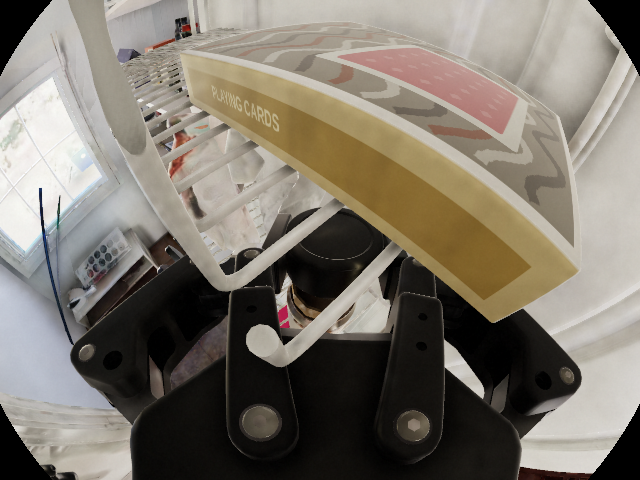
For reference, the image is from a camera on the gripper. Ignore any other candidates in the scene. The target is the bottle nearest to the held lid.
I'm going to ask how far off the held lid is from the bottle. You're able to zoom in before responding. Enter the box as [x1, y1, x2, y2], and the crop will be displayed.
[250, 170, 430, 350]
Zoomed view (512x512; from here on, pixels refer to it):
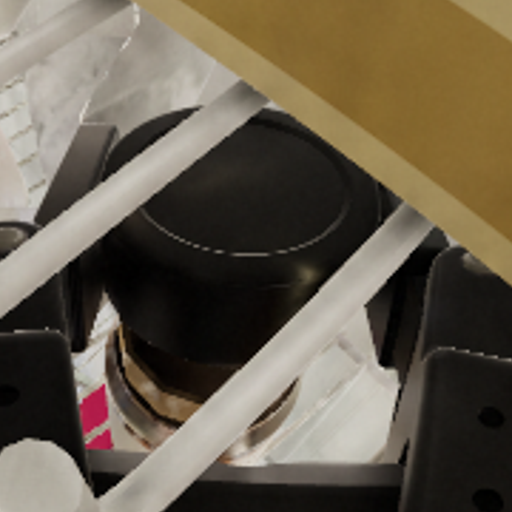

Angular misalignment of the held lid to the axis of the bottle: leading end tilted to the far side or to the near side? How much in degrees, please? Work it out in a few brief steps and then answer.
Leading end at (231, 264)
10 mm back along its center line: (235, 219)
If it were straight, that would be at (239, 234)
The difference has a component of 14.8 px to the far side
At about 5.33 px/mm, that's 14.8 / 5.33 = 2.8 mm
Its top leans asin(2.8 / 10) = 16° that way, so its leading end points to the near side
Final answer: Near side, 16°

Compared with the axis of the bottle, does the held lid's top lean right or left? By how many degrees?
Left, 6°

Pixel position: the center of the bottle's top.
(216, 313)

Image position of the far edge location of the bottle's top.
(236, 231)

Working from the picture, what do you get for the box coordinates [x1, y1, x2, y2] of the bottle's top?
[118, 230, 311, 407]

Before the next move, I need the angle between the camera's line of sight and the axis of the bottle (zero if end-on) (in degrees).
25°

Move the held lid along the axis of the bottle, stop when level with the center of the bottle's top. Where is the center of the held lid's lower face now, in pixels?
(219, 314)

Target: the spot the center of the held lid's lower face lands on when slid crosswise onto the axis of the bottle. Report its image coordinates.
(228, 263)
